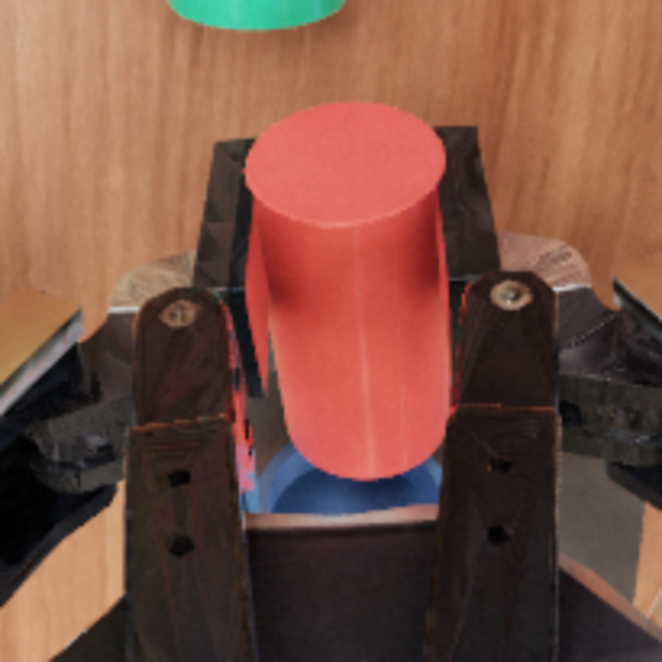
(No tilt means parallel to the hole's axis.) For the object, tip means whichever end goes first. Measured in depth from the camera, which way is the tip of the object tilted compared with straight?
Toward the camera
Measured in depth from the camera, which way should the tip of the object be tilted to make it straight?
Away from the camera
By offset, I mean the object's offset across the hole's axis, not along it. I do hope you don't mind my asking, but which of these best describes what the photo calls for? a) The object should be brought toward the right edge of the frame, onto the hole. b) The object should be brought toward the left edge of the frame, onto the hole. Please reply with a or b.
b
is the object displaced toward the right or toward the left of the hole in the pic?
toward the right
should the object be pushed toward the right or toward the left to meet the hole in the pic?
toward the left
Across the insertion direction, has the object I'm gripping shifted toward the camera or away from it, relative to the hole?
It has shifted away from the camera.
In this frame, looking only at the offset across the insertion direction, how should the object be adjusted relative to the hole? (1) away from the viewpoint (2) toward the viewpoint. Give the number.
2
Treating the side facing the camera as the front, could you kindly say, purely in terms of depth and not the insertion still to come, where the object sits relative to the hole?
Behind it
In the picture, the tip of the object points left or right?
right
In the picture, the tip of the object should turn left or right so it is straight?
left
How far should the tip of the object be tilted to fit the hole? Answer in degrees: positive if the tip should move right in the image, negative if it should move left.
-6°
